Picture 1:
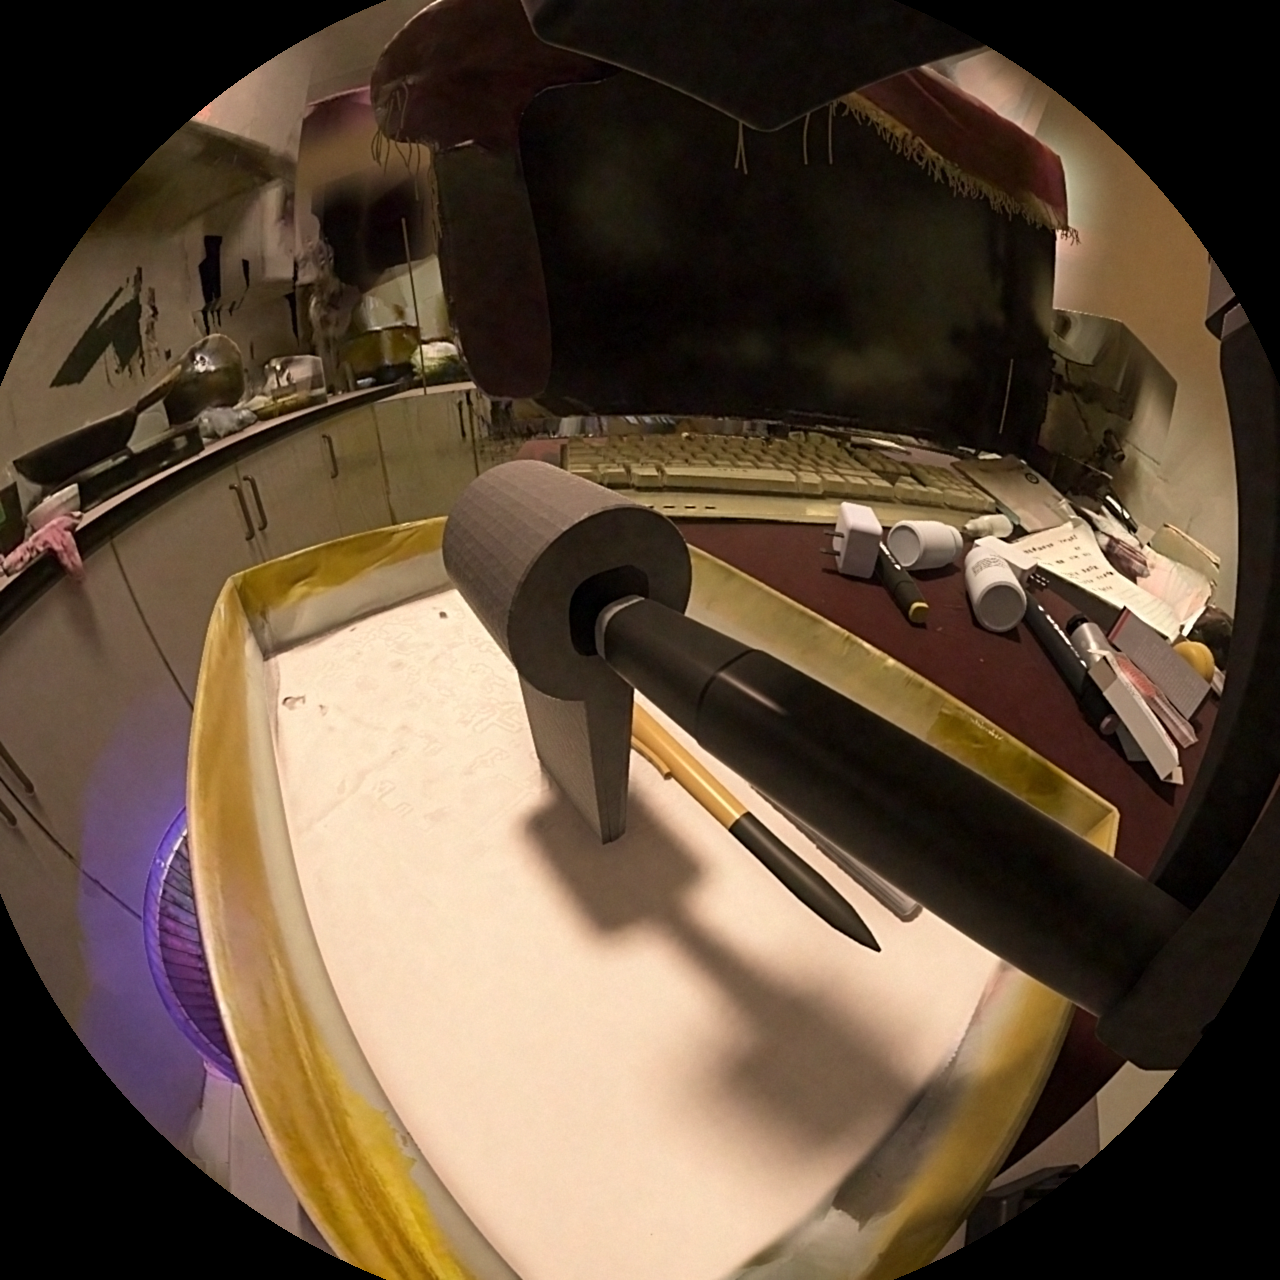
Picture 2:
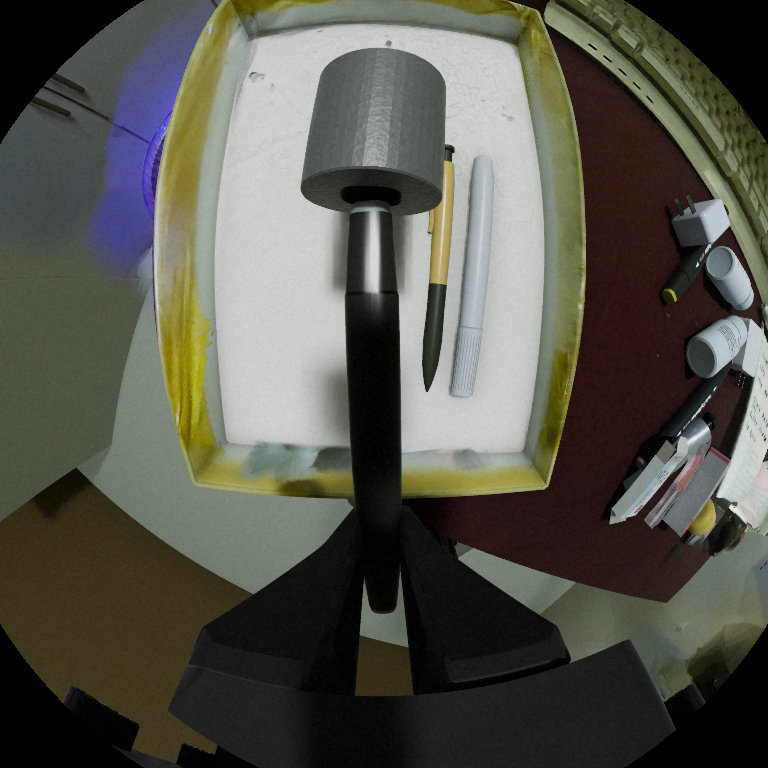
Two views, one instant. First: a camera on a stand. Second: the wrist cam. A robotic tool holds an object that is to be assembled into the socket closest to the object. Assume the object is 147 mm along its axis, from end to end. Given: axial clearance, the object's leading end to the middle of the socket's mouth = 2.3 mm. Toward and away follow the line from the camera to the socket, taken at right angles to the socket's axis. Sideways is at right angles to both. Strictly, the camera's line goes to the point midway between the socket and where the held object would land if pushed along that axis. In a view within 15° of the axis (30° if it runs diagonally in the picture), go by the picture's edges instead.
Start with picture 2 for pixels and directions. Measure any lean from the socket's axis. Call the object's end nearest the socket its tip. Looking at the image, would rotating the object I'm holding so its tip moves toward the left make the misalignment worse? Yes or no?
Yes
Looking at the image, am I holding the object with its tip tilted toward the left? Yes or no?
Yes
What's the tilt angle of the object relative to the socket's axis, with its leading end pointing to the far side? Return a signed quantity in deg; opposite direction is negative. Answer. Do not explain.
1
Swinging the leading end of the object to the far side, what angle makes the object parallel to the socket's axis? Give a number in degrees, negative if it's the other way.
-1
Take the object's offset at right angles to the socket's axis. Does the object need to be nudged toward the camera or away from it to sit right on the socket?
Toward it
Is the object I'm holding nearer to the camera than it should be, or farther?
It's farther than it should be.
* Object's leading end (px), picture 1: (618, 625)
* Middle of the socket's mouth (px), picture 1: (610, 611)
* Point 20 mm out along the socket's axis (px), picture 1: (684, 670)
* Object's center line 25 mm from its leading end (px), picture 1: (729, 696)
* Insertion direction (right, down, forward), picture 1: [-0.59, -0.47, 0.65]
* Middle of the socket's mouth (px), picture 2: (370, 196)
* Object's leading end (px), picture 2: (370, 206)
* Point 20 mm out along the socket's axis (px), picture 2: (365, 265)
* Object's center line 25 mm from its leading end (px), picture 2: (372, 292)
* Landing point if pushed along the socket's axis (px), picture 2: (371, 198)
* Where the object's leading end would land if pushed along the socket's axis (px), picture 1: (611, 619)
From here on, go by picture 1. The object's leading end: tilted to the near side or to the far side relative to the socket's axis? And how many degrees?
3 degrees to the near side
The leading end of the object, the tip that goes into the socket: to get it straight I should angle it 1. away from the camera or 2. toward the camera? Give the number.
1
